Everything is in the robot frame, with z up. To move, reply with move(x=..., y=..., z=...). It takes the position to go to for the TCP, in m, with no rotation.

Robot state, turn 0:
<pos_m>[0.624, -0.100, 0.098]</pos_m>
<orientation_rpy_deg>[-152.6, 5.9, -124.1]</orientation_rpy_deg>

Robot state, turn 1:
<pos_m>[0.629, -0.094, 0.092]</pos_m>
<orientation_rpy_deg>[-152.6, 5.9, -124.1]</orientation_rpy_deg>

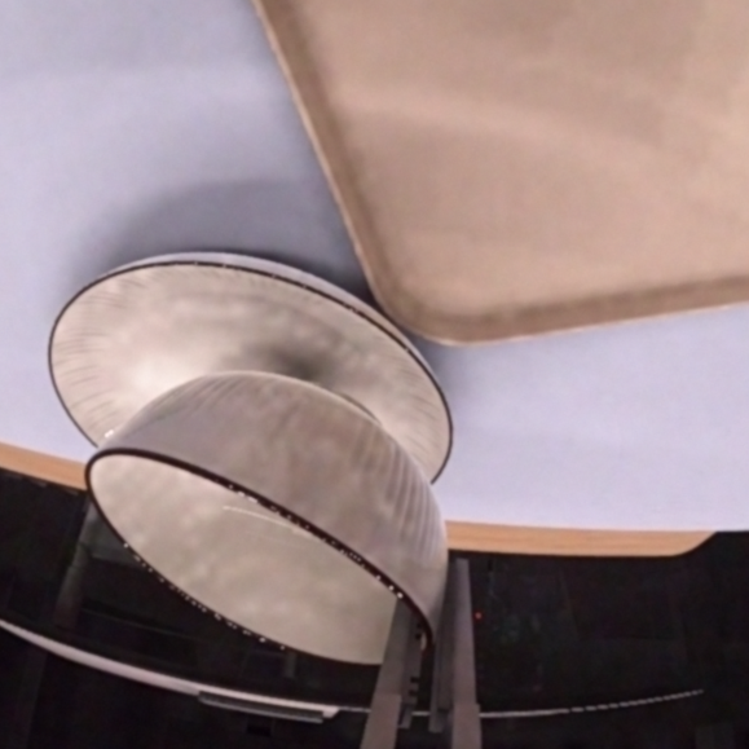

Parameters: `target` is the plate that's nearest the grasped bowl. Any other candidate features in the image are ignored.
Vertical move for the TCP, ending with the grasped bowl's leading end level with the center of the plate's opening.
move(x=0.629, y=-0.094, z=0.082)
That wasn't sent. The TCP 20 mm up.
move(x=0.629, y=-0.094, z=0.112)
